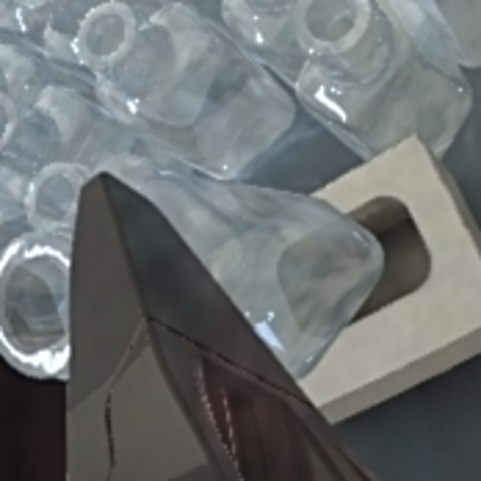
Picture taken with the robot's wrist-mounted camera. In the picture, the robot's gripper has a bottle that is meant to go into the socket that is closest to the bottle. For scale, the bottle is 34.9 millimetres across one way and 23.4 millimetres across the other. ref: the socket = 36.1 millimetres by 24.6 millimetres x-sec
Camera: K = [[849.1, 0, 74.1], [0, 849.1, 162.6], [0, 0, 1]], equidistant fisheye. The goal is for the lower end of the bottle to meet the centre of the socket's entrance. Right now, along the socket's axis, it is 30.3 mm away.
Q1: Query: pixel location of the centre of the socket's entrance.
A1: (352, 266)
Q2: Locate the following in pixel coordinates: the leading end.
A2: (307, 290)
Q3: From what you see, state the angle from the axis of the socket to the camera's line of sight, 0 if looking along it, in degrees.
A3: 18.8 deg
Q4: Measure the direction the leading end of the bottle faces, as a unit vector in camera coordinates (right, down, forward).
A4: [0.63, 0.10, 0.77]
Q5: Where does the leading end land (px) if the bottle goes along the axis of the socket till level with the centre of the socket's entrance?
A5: (351, 304)
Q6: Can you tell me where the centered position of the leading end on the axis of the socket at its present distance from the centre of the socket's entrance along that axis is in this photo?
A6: (309, 246)
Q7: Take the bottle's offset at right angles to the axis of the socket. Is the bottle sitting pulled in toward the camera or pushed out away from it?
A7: Pulled in toward the camera, 3 mm.
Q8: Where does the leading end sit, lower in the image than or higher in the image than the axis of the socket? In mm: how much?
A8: lower, 8 mm
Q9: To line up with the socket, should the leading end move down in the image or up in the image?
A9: up
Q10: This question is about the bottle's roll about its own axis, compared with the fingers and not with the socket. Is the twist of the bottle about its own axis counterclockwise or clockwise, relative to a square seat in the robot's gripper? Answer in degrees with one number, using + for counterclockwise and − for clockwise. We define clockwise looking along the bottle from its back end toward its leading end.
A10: 22.8
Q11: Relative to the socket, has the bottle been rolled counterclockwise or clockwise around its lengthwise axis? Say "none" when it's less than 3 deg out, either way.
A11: counterclockwise
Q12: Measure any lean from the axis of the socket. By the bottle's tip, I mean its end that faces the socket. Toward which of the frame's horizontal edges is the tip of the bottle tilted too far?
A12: Toward the top edge
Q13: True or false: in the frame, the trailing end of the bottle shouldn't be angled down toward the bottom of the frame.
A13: True
